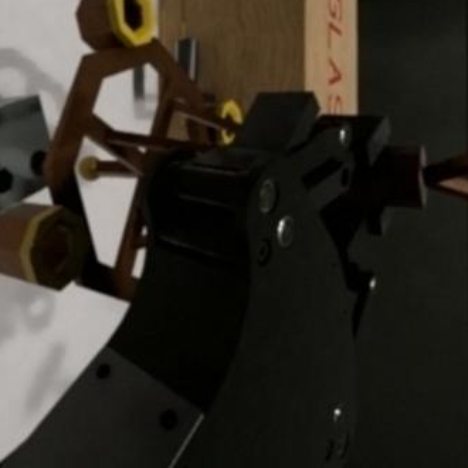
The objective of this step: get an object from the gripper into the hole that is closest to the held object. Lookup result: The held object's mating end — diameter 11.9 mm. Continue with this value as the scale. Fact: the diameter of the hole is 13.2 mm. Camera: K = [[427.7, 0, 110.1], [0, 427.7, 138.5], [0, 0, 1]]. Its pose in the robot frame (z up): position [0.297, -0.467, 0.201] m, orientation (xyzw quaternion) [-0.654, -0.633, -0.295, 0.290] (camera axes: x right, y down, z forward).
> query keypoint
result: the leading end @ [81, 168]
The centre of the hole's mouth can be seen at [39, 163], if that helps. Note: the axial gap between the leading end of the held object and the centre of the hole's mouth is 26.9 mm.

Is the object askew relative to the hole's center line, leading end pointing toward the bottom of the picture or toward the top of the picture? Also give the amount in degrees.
1.2 degrees down

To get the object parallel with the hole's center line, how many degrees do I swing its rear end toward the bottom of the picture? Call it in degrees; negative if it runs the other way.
+1.2

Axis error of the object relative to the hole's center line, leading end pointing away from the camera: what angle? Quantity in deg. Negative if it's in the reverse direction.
-0.6

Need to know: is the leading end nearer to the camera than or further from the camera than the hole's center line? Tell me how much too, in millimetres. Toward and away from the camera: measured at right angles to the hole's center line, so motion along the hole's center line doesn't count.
3 mm further

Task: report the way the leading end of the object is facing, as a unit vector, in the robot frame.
[0.02, -0.01, -1.00]

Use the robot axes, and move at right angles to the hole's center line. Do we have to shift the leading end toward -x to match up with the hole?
yes

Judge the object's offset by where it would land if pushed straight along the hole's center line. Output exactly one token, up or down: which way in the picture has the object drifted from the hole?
down

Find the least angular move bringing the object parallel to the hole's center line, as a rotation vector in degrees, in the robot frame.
[1, 1, 0]

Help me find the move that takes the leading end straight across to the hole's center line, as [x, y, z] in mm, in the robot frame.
[-1.8, -3.0, 0.0]

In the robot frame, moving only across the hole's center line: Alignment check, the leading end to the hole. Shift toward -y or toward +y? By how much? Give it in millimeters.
3 mm -y
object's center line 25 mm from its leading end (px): [122, 169]
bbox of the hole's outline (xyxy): [29, 150, 49, 176]
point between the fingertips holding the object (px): [358, 158]
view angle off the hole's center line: 39.6 degrees
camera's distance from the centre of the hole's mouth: 22.1 cm
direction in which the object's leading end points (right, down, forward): [-0.76, 0.03, 0.65]
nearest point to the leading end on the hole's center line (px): [77, 164]
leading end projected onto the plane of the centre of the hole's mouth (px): [44, 166]
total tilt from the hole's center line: 1.3 degrees
